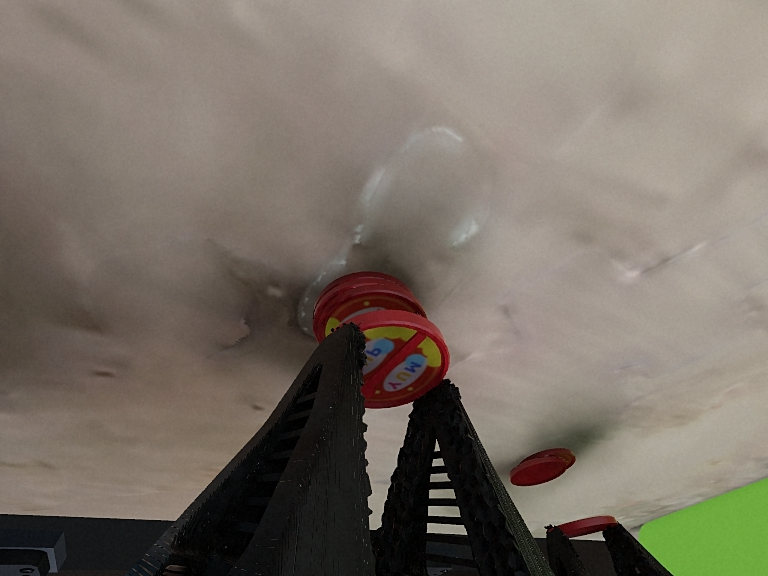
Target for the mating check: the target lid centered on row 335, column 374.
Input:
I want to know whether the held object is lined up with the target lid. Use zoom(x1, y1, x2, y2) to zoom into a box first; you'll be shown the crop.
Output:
zoom(240, 200, 500, 460)
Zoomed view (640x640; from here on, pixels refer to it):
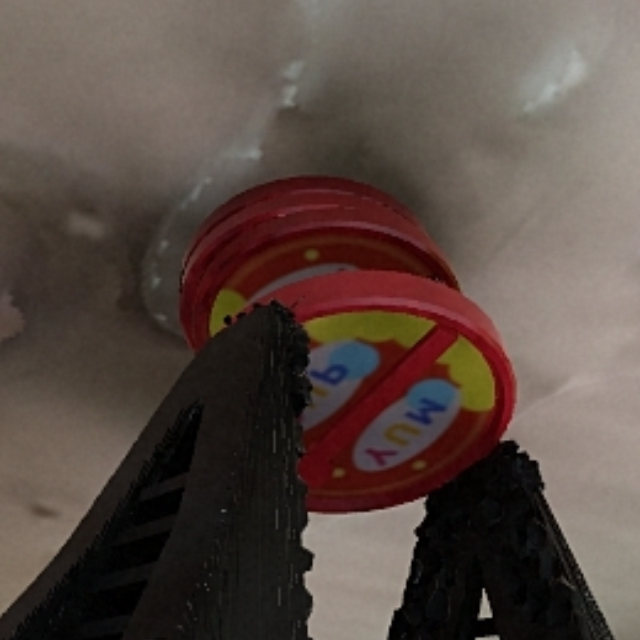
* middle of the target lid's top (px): [330, 332]
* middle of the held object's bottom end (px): [354, 389]
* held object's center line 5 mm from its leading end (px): [357, 414]
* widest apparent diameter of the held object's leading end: 312 px
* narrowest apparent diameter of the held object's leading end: 210 px
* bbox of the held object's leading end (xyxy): [195, 269, 506, 484]
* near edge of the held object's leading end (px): [342, 271]
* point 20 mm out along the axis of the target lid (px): [339, 421]
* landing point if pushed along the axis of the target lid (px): [344, 315]
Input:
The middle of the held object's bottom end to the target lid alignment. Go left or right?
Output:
left
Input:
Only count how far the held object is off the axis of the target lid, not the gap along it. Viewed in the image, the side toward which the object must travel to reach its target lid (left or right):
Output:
Left
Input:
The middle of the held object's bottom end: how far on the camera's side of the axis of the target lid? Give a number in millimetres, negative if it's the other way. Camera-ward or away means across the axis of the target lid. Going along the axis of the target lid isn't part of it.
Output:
4
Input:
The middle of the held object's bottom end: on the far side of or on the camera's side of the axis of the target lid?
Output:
camera's side
